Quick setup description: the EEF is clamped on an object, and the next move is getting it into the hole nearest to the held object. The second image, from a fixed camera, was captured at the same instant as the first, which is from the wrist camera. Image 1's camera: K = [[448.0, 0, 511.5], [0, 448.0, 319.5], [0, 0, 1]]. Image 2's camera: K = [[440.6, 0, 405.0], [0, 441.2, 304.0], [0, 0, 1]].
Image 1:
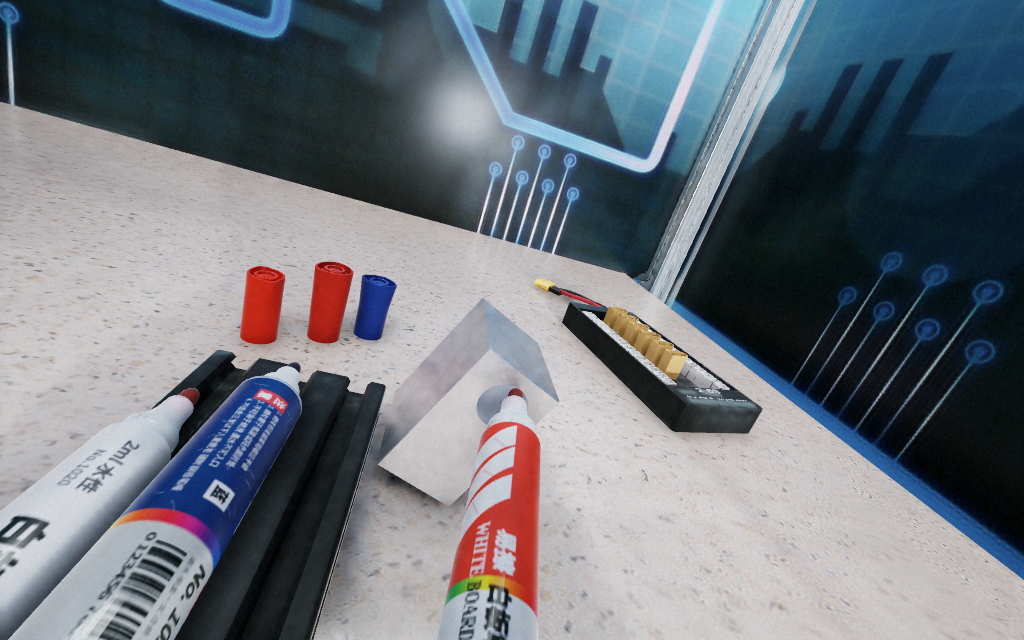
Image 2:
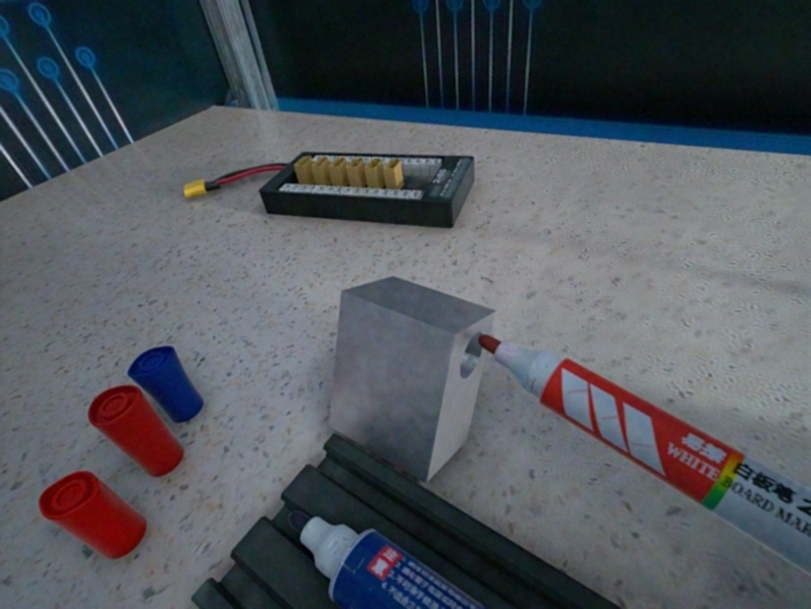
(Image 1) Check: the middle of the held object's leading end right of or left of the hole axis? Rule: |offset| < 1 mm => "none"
right
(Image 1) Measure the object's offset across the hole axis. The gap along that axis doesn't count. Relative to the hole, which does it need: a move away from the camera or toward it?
away
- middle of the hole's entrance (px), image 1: (502, 407)
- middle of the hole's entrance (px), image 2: (472, 355)
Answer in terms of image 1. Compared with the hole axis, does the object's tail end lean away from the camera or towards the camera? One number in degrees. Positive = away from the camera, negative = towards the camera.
-1.9
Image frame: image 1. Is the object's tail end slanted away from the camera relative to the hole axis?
no
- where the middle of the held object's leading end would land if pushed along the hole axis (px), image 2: (474, 335)
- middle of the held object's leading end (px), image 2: (478, 337)
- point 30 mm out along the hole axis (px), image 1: (513, 475)
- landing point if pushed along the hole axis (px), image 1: (515, 388)
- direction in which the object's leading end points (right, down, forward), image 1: [0.07, -0.38, 0.92]
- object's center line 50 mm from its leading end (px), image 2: (638, 431)
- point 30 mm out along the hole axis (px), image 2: (564, 392)
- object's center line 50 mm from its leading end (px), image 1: (501, 523)
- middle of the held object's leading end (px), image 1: (516, 390)
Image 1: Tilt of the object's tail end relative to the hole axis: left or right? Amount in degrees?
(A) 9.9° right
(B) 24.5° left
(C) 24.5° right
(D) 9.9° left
D
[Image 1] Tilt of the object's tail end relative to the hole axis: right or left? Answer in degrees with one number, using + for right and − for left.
-9.9
